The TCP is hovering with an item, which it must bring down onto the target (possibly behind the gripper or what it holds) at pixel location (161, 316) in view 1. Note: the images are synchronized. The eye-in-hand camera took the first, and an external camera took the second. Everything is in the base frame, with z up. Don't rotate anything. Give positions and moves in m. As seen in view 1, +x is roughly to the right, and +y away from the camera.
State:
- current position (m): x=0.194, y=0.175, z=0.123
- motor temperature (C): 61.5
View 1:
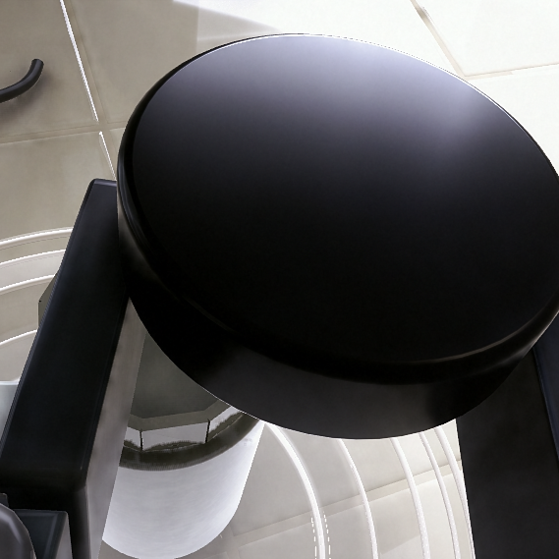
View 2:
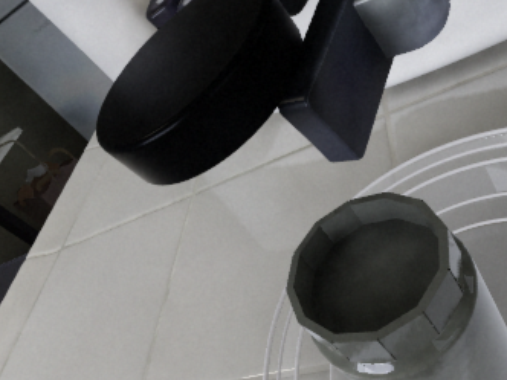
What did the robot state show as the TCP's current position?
x=0.194, y=0.175, z=0.123

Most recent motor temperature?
61.5 C
